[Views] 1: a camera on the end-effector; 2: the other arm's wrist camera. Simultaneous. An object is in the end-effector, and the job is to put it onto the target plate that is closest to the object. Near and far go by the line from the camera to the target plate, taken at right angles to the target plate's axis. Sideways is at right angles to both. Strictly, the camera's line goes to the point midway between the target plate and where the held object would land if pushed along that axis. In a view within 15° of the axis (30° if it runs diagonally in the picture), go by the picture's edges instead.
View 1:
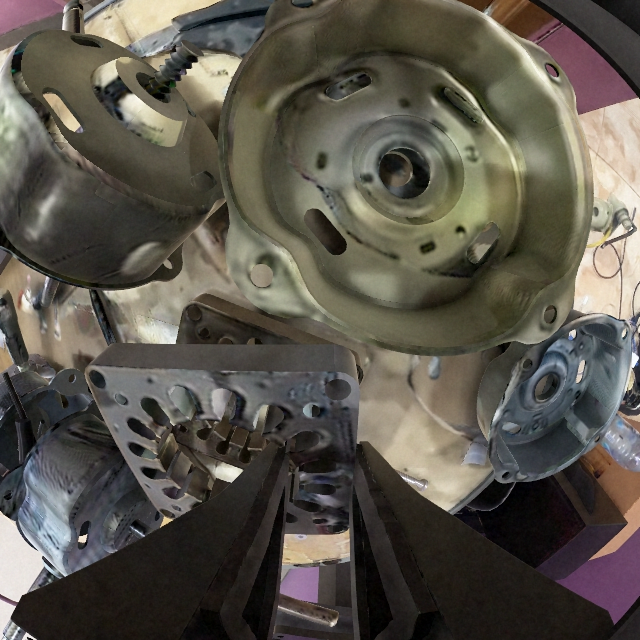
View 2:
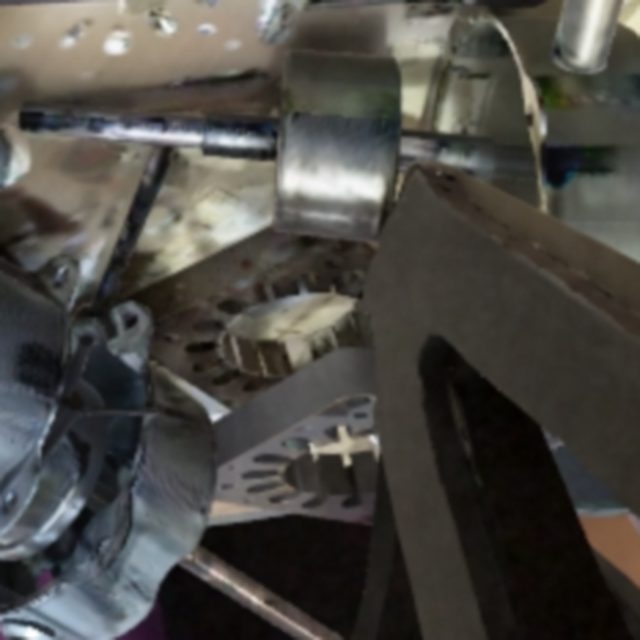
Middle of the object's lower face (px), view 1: [235, 445]
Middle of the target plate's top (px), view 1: [248, 409]
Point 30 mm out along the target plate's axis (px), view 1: [228, 458]
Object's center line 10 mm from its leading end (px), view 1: [228, 469]
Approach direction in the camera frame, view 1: [0.04, -0.32, 0.95]
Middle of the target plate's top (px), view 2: [297, 335]
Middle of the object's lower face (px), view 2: [356, 423]
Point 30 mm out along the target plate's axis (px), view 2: [326, 429]
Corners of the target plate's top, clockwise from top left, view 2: [118, 338], [353, 226], [473, 332], [251, 424]
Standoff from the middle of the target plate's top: 31 mm
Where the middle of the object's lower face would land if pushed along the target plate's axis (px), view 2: [323, 325]
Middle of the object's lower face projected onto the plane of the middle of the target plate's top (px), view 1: [255, 395]
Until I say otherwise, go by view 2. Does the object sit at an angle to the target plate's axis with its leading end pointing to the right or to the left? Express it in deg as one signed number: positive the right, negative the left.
+4
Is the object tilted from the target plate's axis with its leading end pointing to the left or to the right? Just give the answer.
Right
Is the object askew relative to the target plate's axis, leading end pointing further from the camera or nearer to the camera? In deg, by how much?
5 degrees nearer
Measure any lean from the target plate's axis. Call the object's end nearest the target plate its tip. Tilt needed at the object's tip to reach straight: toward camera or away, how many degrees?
Away, 5°
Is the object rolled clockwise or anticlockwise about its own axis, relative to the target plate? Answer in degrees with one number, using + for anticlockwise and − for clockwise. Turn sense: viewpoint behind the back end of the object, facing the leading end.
+23
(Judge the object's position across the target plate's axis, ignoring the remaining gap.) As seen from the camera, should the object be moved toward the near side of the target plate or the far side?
far
